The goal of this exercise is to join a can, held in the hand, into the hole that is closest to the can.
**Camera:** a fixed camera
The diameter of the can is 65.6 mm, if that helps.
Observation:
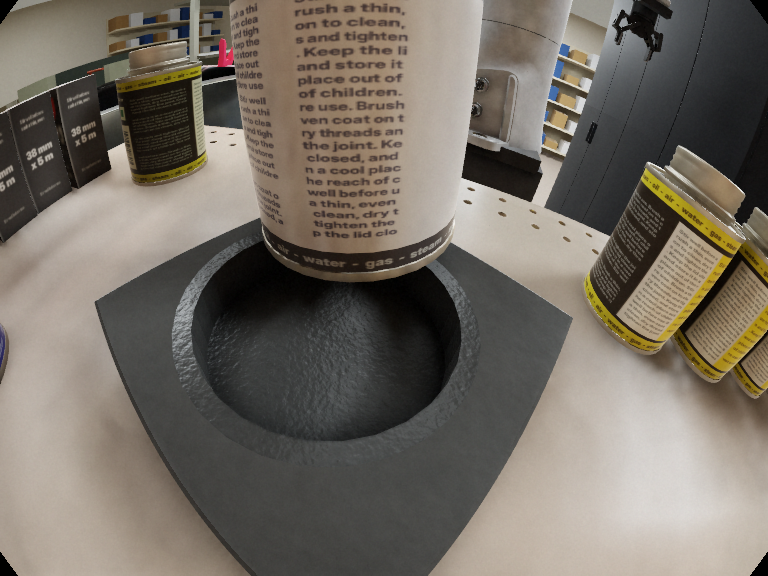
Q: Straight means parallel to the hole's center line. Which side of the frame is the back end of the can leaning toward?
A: Left

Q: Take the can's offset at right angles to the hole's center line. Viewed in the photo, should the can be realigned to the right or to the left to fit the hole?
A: Left

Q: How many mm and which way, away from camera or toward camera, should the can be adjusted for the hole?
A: 38.2 mm toward the camera.

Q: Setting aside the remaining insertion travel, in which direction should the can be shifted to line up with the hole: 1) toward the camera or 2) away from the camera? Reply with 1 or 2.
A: 1
